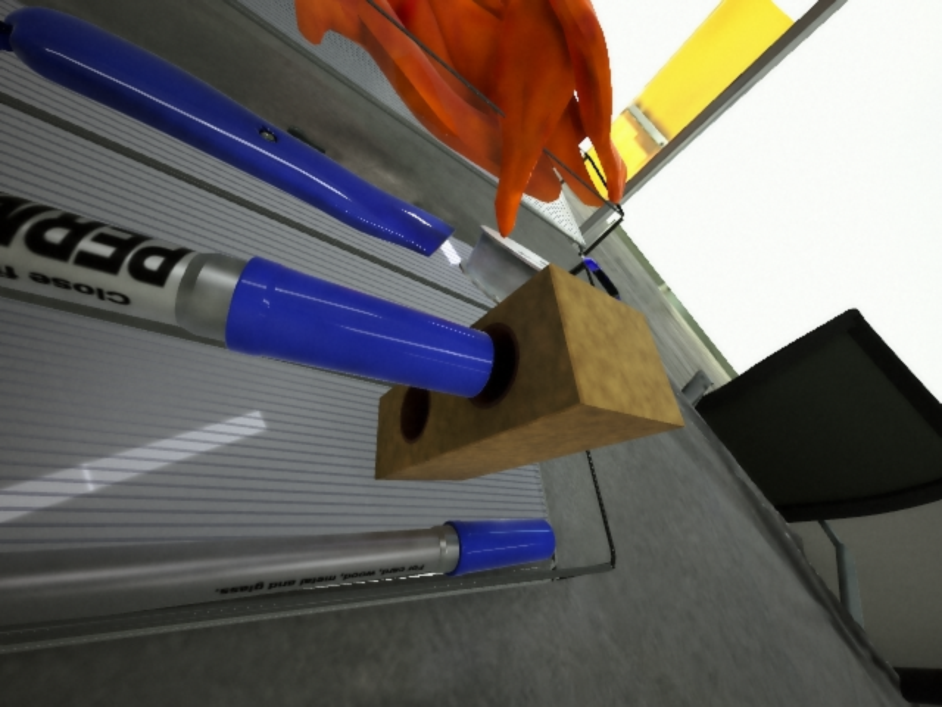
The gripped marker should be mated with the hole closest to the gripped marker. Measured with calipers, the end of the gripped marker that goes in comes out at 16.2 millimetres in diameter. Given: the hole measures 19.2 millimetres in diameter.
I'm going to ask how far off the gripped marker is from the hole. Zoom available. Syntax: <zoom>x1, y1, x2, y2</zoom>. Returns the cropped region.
<zoom>90, 140, 600, 650</zoom>
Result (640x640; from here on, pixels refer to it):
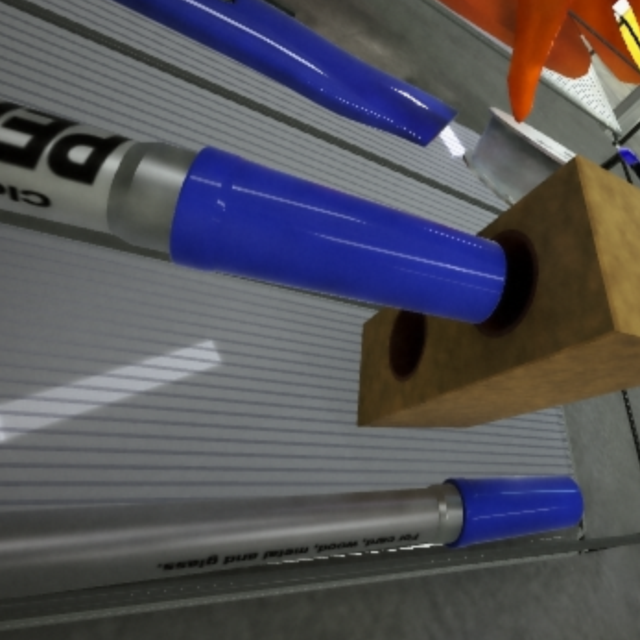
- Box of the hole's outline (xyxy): [471, 235, 533, 331]
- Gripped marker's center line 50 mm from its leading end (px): (168, 199)
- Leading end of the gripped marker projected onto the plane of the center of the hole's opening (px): (505, 287)
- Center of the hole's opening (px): (499, 282)
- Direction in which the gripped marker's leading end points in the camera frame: [0.88, 0.24, 0.41]

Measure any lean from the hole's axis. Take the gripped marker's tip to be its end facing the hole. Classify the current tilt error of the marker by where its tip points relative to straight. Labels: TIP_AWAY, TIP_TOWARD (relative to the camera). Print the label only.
TIP_TOWARD

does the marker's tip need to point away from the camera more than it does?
yes
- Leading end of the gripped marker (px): (485, 282)
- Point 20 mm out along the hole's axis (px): (408, 258)
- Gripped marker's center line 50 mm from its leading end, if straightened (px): (155, 198)

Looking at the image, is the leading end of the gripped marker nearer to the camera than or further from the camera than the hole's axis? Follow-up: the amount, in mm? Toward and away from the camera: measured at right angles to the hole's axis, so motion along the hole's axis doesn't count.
Nearer, 2.1 mm

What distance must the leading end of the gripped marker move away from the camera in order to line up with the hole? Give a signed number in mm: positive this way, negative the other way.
2.1
